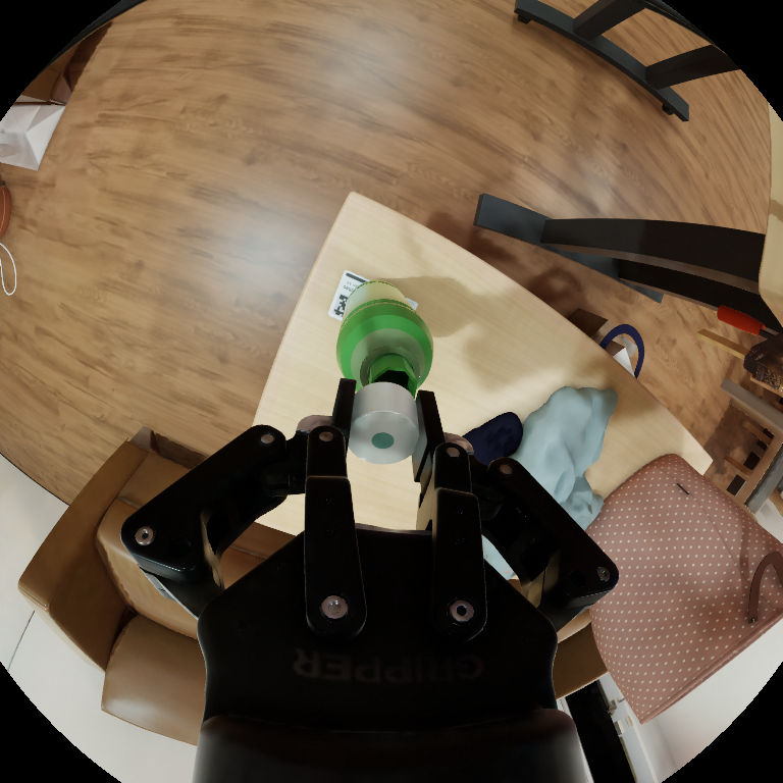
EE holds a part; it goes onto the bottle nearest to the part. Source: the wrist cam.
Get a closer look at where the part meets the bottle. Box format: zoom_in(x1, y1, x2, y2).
zoom_in(340, 350, 450, 460)
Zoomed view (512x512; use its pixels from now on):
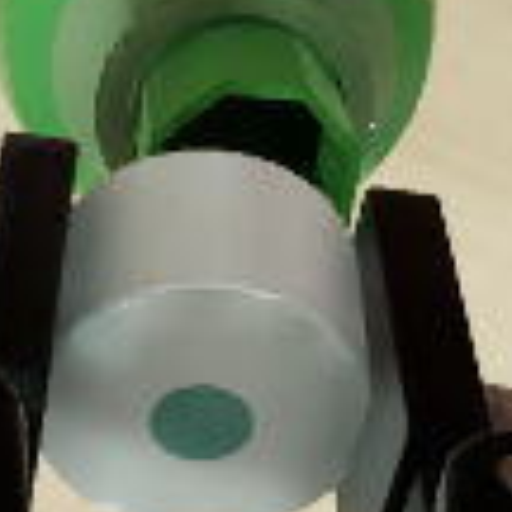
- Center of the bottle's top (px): (252, 184)
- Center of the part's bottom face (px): (202, 274)
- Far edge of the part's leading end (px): (227, 387)
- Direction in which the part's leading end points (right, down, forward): [-0.01, -0.58, 0.81]
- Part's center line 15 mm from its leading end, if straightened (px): (214, 356)
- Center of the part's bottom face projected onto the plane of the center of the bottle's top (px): (191, 191)

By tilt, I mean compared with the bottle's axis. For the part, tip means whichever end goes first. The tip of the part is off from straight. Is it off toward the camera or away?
toward

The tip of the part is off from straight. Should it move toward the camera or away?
away

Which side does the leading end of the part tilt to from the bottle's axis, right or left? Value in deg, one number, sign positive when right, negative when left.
6

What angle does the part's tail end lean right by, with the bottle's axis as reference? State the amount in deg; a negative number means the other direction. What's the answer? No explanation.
-6
